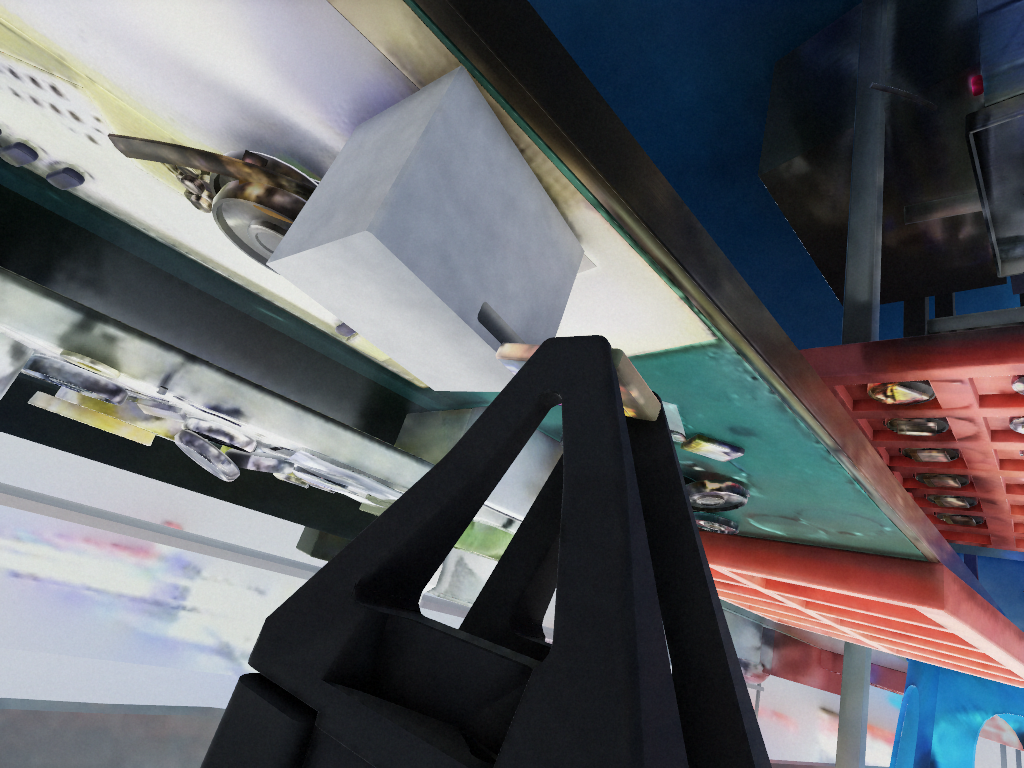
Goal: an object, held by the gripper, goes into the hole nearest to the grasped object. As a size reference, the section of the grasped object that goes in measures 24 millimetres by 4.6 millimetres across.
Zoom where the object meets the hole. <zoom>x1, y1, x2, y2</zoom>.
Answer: <zoom>400, 190, 730, 520</zoom>
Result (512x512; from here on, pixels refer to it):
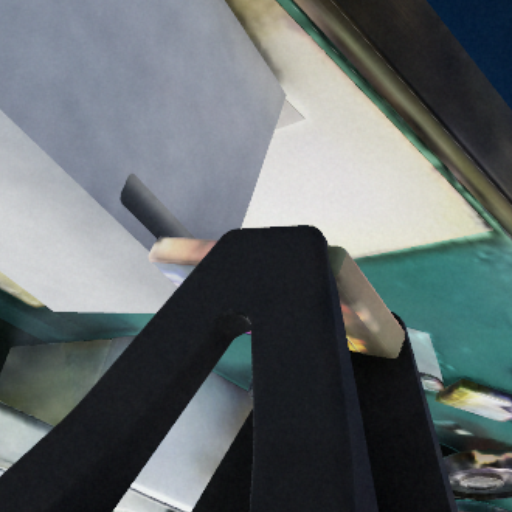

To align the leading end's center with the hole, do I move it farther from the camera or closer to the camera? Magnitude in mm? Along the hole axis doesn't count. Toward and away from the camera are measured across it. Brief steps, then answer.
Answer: Leading end at [190, 286], hole at [167, 229]
Gap along the axis ≈ 6.2 mm
Pushed straight in, it lands at [161, 286]
Its miss has a component of 8.8 px closer to the camera
Scale that way ≈ 3.73 px/mm
Offset = 8.8 / 3.73 = 2.4 mm
So: farther, 2.4 mm

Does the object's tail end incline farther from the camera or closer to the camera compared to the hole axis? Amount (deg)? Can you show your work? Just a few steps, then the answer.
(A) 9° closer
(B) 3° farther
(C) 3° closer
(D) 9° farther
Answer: If it were straight, the object would be seen about 52° from end-on
It's seen about 49° from end-on
Its tail end leans 52 - 49 = 3° closer to the camera, so its leading end points farther from the camera
So: C

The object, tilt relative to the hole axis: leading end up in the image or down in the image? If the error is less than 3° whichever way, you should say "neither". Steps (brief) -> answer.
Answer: Leading end at [190, 286]
30 mm back along its center line: [352, 303]
If it were straight, that would be at [358, 283]
The difference has a component of 19.3 px down in the image
At about 7.13 px/mm, that's 19.3 / 7.13 = 2.7 mm
Its tail end leans asin(2.7 / 30) = 5° that way, so its leading end points up in the image
So: up
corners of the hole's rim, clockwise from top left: [130, 170], [210, 254], [201, 281], [118, 200]
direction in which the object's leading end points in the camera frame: [-0.74, -0.10, 0.67]
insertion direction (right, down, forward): [-0.78, 0.00, 0.63]
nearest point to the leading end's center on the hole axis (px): [196, 227]
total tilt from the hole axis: 6°
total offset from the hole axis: 10.0 mm
